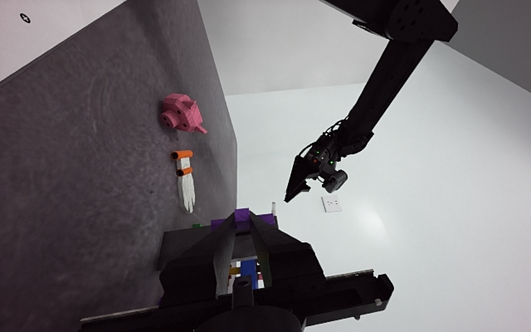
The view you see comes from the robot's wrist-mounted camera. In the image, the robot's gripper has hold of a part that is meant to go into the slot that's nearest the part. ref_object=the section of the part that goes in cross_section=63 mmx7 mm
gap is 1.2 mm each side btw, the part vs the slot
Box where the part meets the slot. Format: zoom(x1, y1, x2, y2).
zoom(200, 180, 300, 280)
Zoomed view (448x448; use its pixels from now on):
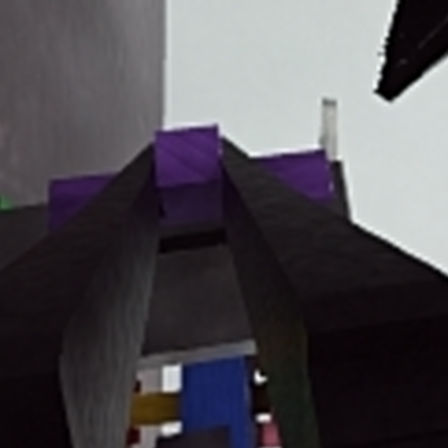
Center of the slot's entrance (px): (179, 235)
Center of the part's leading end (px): (199, 234)
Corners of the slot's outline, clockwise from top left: (75, 234), (280, 204), (284, 235), (74, 266)
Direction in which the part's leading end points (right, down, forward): [-0.08, 0.54, 0.83]
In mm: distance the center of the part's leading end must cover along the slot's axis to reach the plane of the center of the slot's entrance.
Hard to tell from this far: roughly 0 to 24 mm. A closer look would settle it.
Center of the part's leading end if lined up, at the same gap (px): (174, 229)
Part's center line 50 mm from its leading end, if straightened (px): (168, 190)
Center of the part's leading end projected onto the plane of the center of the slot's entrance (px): (203, 240)
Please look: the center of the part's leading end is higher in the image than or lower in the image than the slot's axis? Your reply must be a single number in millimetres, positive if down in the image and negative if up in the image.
+2
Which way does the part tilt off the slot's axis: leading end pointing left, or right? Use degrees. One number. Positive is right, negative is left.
-7
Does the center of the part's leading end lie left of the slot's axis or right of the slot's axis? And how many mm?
Right, 8 mm
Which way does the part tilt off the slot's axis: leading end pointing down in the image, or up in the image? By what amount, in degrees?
0°
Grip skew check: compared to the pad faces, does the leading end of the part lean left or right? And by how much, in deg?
0°
